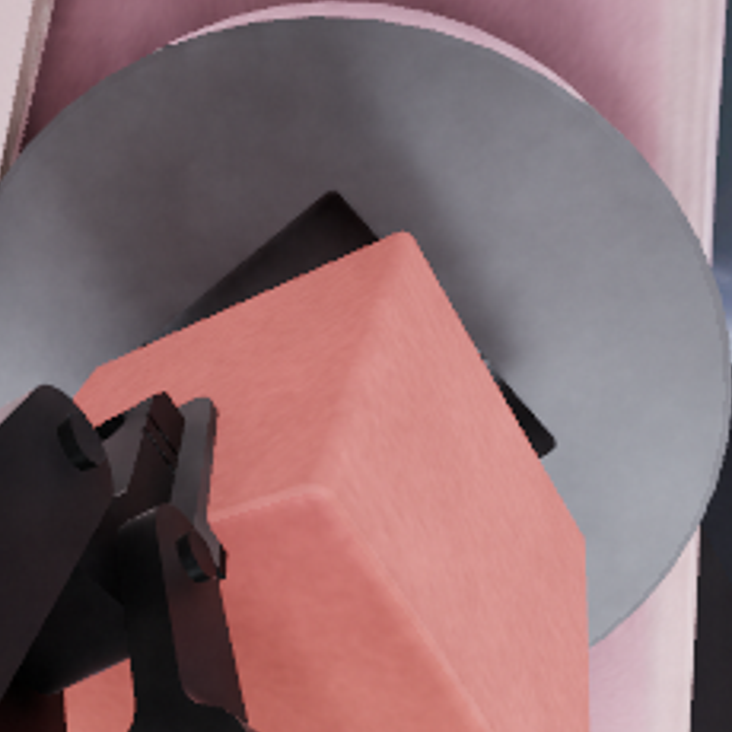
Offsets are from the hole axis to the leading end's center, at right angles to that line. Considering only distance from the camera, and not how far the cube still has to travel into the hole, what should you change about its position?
Move it farther from the camera
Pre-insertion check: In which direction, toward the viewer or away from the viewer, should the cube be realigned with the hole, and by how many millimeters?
Away from the viewer, 9.9 mm
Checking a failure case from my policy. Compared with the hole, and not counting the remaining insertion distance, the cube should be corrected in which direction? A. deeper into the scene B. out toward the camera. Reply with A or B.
A
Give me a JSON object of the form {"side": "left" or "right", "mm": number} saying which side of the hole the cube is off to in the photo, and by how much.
{"side": "right", "mm": 4.4}
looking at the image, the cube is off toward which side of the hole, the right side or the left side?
the right side
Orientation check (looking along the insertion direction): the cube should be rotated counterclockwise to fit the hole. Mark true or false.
True
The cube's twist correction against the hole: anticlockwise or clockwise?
The twist correction is anticlockwise.
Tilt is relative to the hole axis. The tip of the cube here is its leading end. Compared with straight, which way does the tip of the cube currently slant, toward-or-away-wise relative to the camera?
Toward the camera
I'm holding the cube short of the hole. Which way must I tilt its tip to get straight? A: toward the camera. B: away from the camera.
B
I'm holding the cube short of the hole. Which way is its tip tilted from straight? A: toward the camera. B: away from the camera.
A
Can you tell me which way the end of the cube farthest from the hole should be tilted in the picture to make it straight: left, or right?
Right
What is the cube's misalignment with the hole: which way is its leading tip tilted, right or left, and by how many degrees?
Right, 6 degrees
